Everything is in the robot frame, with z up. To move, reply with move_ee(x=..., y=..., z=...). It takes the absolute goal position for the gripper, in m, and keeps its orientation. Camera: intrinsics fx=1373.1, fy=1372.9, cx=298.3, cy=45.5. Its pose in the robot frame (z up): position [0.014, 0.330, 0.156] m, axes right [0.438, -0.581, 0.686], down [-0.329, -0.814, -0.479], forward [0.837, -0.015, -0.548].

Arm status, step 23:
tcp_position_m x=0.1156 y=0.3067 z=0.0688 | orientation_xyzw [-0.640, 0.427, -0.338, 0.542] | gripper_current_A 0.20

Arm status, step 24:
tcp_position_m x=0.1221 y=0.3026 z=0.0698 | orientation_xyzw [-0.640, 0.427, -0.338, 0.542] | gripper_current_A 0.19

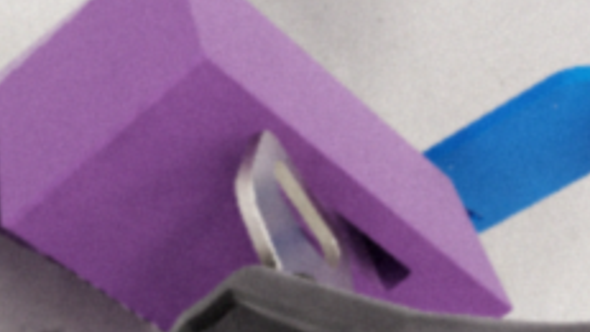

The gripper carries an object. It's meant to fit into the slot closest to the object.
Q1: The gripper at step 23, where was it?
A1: x=0.1156 y=0.3067 z=0.0688

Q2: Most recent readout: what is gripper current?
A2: 0.19 A
